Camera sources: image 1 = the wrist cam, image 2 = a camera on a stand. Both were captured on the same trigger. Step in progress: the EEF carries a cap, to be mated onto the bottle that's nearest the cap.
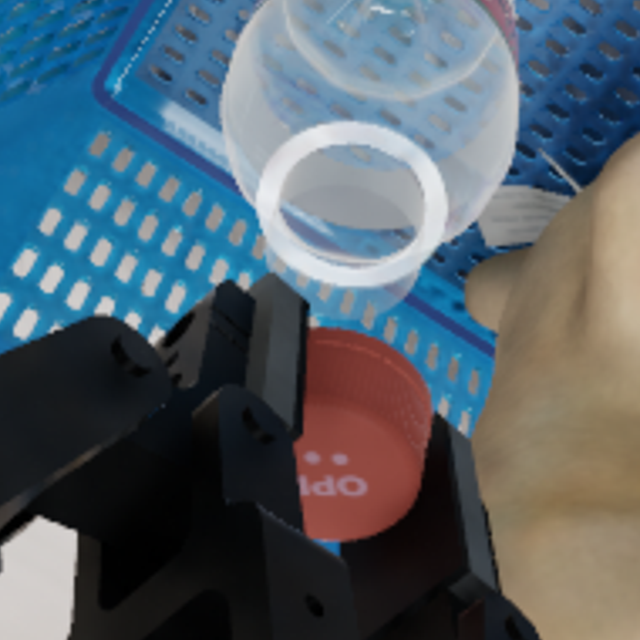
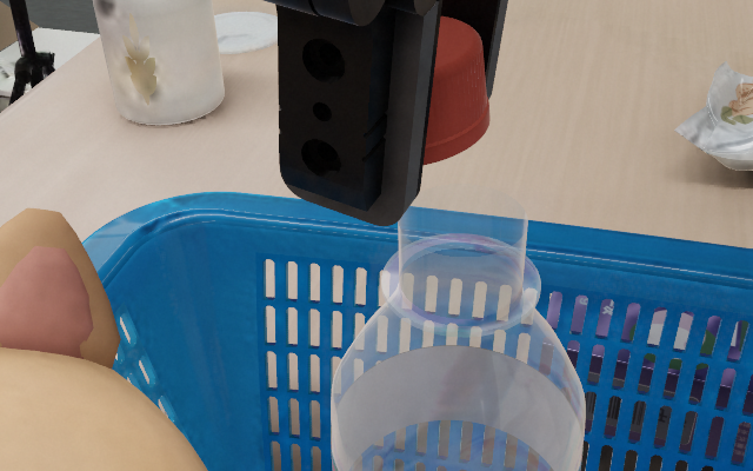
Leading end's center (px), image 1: (335, 403)
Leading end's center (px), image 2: (405, 126)
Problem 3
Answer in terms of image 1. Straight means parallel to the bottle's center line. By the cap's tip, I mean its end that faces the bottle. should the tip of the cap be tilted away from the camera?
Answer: yes
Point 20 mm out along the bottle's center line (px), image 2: (463, 195)
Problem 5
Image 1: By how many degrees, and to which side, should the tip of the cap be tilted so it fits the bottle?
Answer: 2° to the left
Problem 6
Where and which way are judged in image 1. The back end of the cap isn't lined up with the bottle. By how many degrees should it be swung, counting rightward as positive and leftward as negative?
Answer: +2°
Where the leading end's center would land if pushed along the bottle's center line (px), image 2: (407, 295)
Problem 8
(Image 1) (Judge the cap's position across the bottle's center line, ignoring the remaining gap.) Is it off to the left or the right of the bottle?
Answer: right
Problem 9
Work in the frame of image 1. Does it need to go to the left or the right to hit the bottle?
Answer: left
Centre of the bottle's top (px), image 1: (351, 210)
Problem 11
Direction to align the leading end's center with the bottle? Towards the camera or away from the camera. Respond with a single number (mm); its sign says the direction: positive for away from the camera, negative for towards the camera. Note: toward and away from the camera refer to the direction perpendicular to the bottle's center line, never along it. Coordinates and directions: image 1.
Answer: -12
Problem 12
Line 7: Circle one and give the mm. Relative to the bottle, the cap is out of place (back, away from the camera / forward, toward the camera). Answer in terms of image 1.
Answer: Back, away from the camera, 12 mm
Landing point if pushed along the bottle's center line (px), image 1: (357, 270)
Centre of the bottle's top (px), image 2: (460, 278)
